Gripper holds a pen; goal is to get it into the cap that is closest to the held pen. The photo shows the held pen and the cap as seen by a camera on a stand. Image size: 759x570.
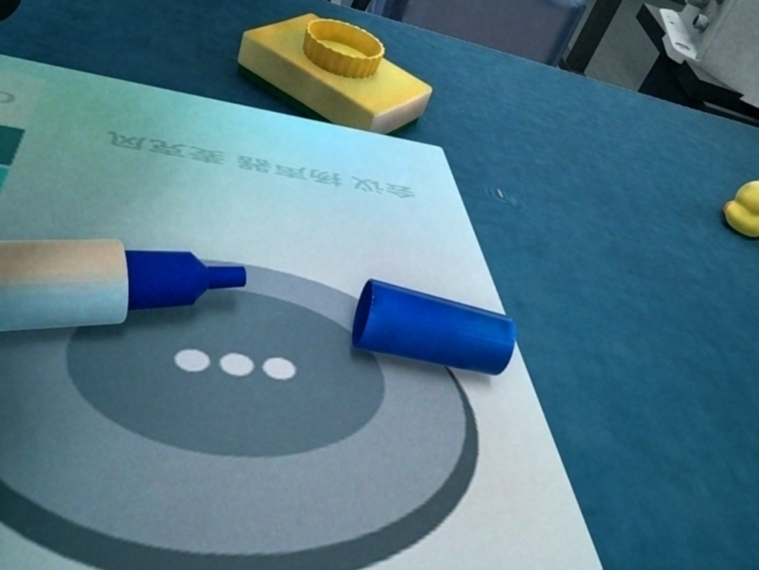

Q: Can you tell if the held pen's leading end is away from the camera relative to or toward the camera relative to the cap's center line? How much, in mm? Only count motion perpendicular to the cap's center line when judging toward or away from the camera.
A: toward, 1.3 mm
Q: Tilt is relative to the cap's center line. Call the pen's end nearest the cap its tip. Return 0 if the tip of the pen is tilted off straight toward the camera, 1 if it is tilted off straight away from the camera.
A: 1
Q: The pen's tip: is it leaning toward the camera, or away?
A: away
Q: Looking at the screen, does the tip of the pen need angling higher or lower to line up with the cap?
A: Lower
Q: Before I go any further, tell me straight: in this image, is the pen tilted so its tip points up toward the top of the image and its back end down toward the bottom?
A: Yes
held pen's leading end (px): (243, 276)
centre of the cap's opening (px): (362, 312)
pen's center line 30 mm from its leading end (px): (72, 282)
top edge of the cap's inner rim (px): (369, 280)
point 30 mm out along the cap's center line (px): (211, 277)
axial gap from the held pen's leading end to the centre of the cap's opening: 24.3 mm
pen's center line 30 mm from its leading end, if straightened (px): (79, 237)
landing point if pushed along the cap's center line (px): (365, 305)
